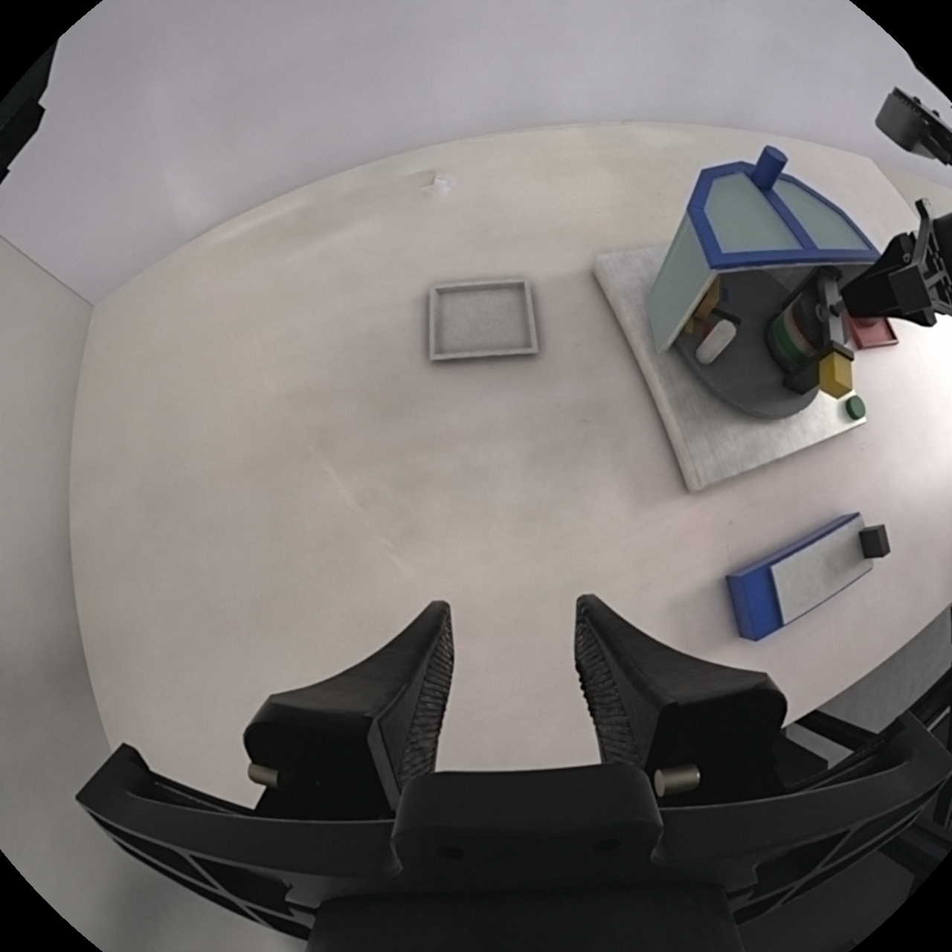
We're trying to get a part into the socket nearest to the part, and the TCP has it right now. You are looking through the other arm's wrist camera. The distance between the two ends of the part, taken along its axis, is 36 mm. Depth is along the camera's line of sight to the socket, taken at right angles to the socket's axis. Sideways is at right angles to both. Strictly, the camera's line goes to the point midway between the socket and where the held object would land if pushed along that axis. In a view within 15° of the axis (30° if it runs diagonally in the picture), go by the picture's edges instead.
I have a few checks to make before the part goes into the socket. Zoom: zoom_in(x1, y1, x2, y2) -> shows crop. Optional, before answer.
zoom_in(780, 260, 880, 360)
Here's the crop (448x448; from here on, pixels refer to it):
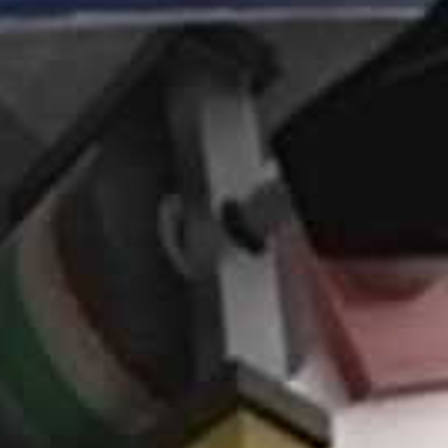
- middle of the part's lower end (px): (251, 221)
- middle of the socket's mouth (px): (243, 226)
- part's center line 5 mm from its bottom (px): (271, 209)
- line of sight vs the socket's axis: 56°
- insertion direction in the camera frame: [0.07, 0.21, 0.98]
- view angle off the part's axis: 59°
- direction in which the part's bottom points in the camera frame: [-0.03, 0.11, 0.99]
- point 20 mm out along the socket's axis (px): (310, 164)
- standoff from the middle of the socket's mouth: 2.3 mm
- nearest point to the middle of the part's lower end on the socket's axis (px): (250, 219)
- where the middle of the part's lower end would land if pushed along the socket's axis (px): (244, 227)

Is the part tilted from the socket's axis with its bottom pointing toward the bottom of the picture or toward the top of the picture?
up
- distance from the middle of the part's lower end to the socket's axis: 0.3 mm
